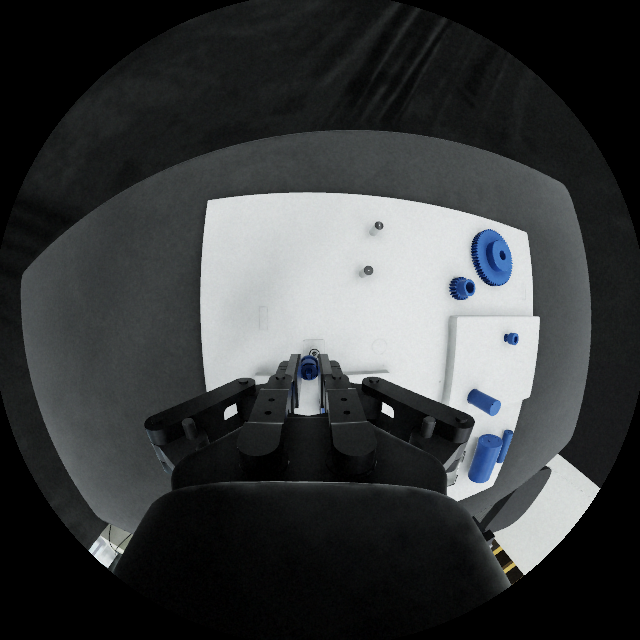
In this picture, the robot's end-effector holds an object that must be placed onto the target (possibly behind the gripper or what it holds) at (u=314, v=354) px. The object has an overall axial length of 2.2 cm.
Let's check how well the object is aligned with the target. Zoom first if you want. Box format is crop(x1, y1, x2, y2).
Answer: crop(250, 310, 350, 410)
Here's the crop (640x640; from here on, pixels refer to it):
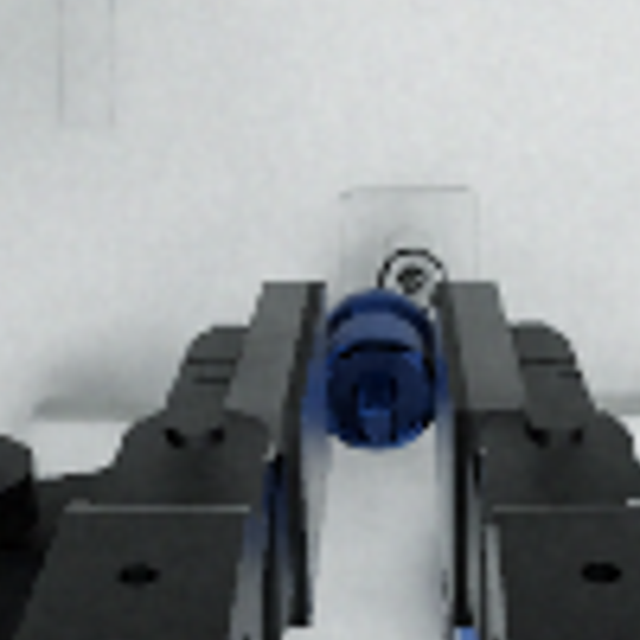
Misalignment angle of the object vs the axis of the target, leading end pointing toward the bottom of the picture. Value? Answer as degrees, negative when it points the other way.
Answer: -7
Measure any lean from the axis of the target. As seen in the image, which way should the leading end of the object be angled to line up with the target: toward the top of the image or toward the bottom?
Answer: bottom
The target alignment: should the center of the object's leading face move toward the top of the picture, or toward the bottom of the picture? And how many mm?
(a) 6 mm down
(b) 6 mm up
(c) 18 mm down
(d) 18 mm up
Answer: b
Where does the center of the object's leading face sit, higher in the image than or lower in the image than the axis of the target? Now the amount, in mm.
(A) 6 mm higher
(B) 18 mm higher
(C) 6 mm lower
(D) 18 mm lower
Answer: C
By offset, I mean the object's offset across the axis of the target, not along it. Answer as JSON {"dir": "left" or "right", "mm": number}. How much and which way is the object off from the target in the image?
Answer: {"dir": "left", "mm": 4}
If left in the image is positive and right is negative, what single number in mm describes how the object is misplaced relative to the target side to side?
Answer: +4 mm
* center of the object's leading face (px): (377, 345)
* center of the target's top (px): (412, 282)
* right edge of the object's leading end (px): (440, 345)
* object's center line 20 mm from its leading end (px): (375, 415)
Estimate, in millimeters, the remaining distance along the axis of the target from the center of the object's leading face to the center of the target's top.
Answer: Hard to tell from nearly end-on: roughly 6 to 24 mm. A side view would help.
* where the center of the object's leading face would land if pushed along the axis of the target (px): (377, 329)
